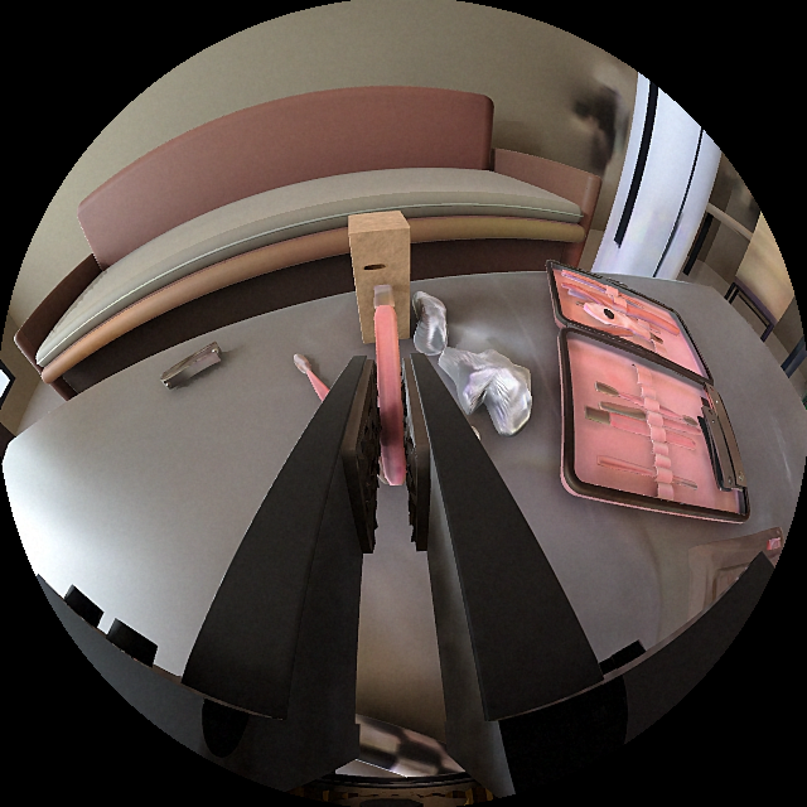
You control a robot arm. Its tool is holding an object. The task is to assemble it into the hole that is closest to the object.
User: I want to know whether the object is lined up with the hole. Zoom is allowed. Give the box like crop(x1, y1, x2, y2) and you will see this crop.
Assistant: crop(320, 230, 450, 360)
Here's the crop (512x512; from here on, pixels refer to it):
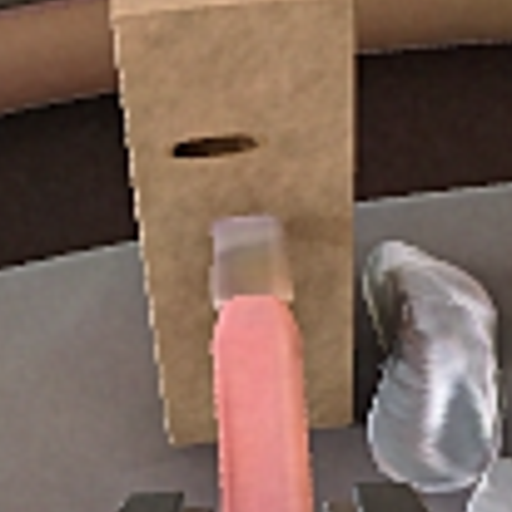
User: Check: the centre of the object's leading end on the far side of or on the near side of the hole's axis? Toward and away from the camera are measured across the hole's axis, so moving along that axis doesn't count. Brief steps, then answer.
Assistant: Leading end at [248, 220], hole at [215, 146]
Gap along the axis ≈ 2.6 mm
Pushed straight in, it lands at [246, 210]
Its miss has a component of 68.9 px to the far side
Scale that way ≈ 7.44 px/mm
Offset = 68.9 / 7.44 = 9.3 mm
=> far side
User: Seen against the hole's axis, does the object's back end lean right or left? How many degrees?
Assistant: 6 degrees left
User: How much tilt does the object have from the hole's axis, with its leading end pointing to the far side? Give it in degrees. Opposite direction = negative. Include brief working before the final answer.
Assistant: Leading end at [248, 220]
30 mm back along its center line: [260, 410]
If it were straight, that would be at [284, 373]
The difference has a component of 34.2 px to the far side
At about 7.95 px/mm, that's 34.2 / 7.95 = 4.3 mm
Its back end leans asin(4.3 / 30) = 8° that way, so its leading end points to the near side
=> -8
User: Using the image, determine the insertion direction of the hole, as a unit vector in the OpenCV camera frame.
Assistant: [-0.16, -0.80, 0.58]
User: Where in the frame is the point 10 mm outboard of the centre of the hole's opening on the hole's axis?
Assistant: [223, 186]
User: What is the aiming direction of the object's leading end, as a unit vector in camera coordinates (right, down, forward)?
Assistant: [-0.08, -0.89, 0.45]
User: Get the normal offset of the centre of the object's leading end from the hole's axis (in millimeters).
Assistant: 9.4
